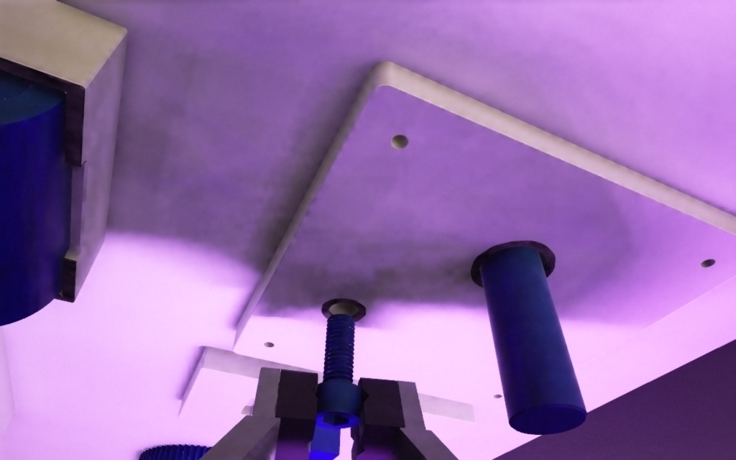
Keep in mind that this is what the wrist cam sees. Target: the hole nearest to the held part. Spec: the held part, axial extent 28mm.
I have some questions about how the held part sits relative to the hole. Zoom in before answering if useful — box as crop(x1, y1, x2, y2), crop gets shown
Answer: crop(250, 230, 430, 410)
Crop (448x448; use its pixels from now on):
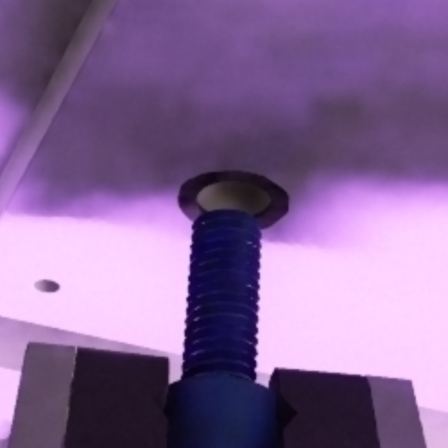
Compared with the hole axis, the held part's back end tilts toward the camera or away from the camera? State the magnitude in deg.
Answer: away, 2.4 degrees
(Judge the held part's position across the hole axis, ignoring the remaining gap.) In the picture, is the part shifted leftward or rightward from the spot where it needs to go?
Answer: It's shifted leftward.
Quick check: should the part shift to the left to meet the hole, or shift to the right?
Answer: It should shift to the right.
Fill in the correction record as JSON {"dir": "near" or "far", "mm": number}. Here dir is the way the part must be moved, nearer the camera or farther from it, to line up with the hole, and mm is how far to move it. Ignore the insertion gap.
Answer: {"dir": "far", "mm": 1.5}
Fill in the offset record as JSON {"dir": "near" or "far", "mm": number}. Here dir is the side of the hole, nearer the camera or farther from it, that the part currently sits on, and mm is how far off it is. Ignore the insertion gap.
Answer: {"dir": "near", "mm": 1.5}
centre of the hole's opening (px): [233, 202]
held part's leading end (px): [227, 226]
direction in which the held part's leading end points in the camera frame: [0.01, -0.76, 0.65]
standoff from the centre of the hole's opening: 4.3 mm
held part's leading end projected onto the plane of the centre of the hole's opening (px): [228, 195]
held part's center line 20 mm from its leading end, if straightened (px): [218, 394]
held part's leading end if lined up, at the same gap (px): [232, 234]
